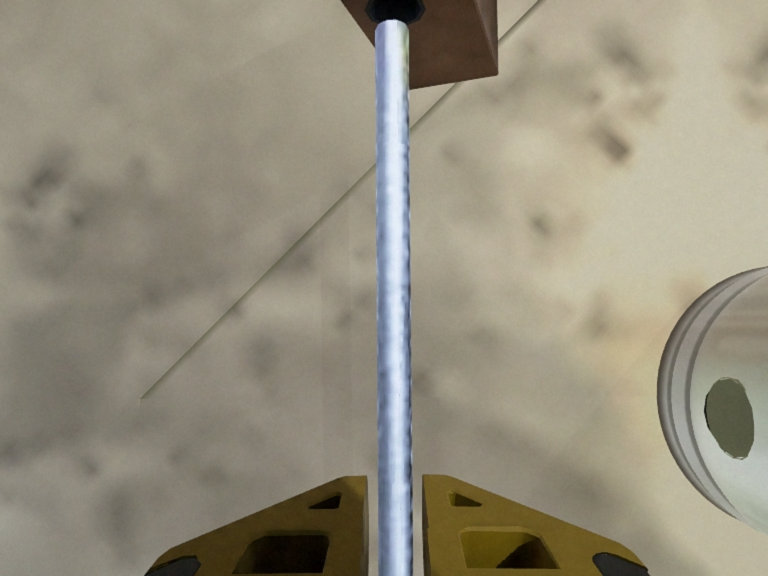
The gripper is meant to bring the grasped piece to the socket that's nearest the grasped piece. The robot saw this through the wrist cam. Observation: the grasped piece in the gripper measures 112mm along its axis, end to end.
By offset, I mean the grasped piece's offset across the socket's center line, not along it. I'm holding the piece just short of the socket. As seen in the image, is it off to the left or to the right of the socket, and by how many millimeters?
To the left, 1 mm
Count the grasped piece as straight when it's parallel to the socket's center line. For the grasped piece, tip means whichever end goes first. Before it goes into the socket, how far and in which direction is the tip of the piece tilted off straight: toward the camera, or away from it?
2° toward the camera
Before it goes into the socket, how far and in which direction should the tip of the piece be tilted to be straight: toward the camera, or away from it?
2° away from the camera
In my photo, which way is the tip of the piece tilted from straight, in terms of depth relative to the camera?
Toward the camera
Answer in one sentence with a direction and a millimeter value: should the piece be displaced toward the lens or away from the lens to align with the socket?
It should be displaced 2 mm toward the lens.
